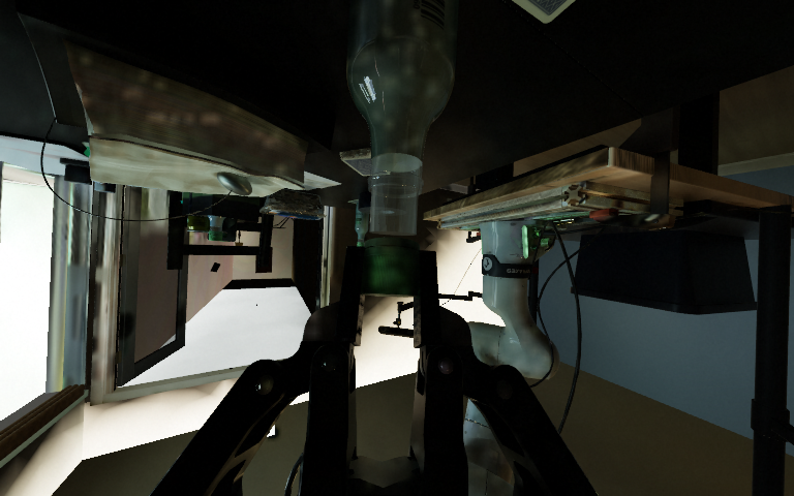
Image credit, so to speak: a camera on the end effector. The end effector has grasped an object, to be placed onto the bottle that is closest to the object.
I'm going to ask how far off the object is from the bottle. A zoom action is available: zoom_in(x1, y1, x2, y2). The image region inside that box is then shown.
zoom_in(350, 200, 460, 310)
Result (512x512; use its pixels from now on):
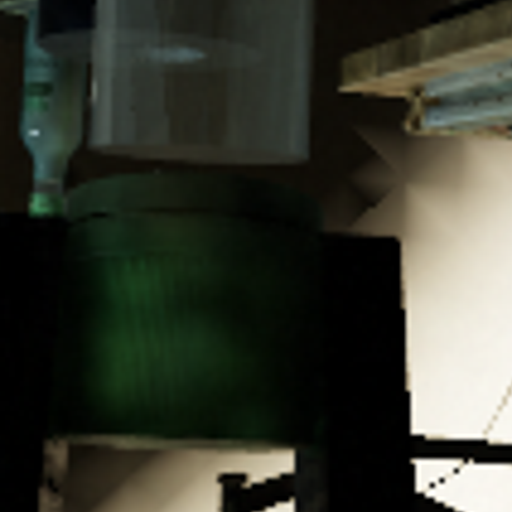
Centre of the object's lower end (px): (195, 207)
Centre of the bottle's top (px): (199, 155)
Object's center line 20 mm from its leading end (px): (184, 416)
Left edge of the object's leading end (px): (65, 201)
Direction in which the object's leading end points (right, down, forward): [0.04, -0.97, 0.25]
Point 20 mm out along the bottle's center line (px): (189, 364)
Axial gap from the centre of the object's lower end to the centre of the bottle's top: 0.50 cm
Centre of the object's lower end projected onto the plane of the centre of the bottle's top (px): (197, 156)
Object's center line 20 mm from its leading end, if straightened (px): (185, 414)

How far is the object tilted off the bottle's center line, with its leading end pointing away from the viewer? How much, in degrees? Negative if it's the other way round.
+14

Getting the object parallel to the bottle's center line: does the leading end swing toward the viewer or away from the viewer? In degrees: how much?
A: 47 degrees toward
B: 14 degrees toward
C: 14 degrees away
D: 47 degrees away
B

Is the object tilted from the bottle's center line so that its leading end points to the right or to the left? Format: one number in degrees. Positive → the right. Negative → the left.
0

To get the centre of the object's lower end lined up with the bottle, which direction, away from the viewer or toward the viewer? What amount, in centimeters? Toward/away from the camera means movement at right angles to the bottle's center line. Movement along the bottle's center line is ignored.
Unclear from this view: somewhere between 0.50 cm toward and 2.10 cm away. A closer look or another angle would help.
